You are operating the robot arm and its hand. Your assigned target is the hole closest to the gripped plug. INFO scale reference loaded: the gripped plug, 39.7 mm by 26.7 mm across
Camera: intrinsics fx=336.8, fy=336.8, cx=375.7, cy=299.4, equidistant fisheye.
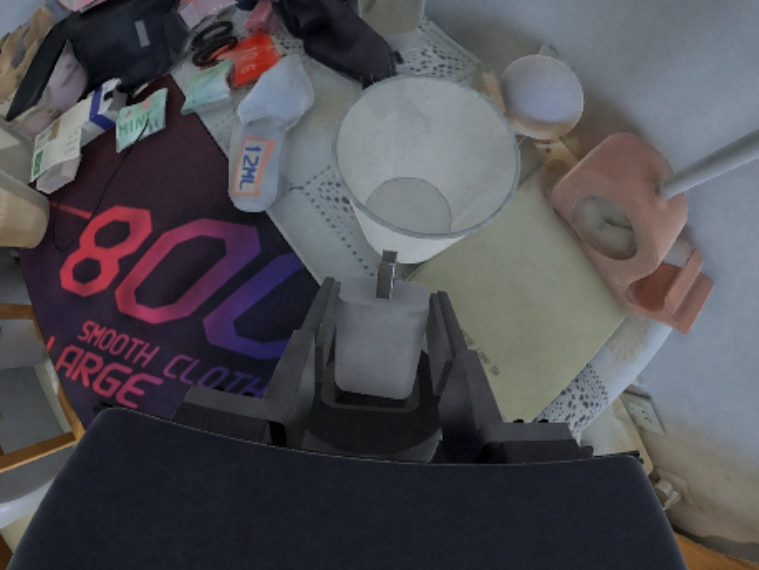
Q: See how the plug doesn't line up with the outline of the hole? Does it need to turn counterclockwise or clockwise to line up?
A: counterclockwise

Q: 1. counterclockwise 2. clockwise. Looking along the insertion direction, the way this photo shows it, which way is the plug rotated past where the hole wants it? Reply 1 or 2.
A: 2

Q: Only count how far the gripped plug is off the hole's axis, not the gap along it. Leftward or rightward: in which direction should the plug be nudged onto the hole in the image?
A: Leftward

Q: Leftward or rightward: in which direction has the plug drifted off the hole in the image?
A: Rightward

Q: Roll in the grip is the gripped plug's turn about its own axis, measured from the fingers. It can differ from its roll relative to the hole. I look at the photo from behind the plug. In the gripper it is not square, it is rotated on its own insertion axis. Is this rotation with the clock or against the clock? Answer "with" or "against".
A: with

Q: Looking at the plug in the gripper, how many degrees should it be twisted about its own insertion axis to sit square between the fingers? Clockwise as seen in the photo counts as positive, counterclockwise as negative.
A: -6°
